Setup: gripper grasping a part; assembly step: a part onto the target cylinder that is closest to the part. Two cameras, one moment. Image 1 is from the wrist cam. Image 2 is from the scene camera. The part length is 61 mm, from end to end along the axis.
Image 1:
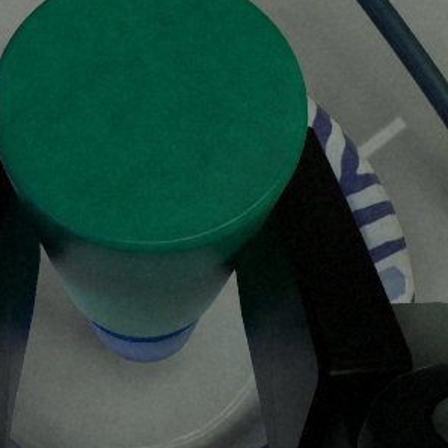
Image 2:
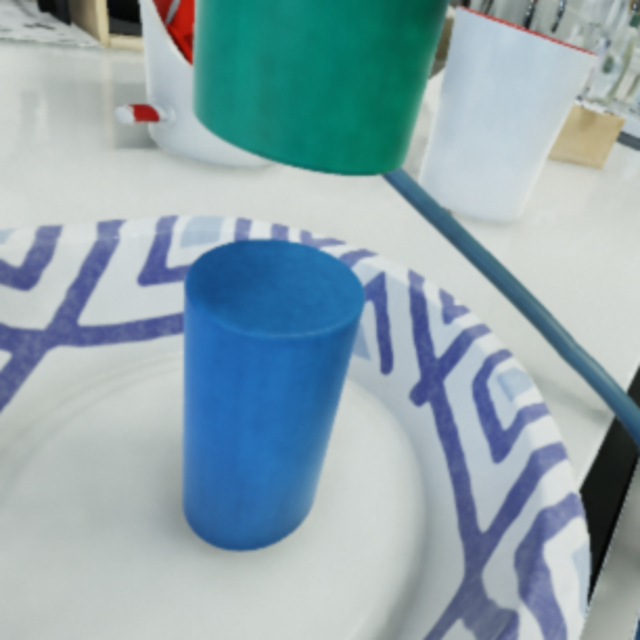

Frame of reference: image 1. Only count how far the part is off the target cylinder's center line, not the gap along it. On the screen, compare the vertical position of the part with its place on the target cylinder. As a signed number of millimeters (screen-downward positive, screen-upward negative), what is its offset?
+2.6 mm
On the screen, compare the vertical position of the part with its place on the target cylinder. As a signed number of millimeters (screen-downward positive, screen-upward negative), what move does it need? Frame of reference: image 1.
-2.6 mm
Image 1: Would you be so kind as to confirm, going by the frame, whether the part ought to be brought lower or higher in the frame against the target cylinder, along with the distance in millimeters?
Higher, 2.6 mm
